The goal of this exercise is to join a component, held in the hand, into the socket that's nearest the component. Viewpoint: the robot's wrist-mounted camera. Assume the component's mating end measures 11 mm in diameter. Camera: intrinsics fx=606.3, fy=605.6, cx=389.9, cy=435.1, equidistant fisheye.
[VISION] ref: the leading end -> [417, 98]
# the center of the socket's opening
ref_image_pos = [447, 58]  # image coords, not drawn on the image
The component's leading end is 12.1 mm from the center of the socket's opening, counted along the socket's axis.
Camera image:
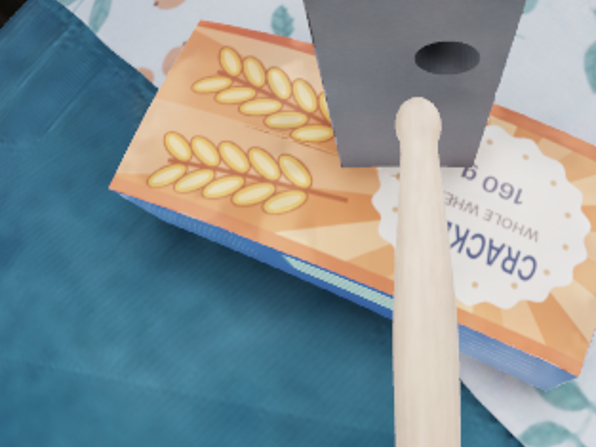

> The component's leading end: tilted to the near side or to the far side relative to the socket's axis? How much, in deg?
9° to the near side

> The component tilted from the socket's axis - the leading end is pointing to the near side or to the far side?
Near side

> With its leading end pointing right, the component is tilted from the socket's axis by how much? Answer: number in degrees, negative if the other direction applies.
-1

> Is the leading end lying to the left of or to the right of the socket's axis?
Left

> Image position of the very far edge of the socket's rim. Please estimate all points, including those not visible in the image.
[447, 74]

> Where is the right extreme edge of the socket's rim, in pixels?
[480, 58]

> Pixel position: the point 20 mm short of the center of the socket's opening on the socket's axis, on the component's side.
[450, 125]

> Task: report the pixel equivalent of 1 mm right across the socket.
4.0

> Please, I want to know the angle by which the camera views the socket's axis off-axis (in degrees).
57

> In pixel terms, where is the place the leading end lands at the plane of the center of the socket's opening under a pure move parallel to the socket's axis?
[415, 58]

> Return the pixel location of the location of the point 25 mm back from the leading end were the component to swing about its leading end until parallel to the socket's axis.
[419, 189]

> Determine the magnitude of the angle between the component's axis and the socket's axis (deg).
9
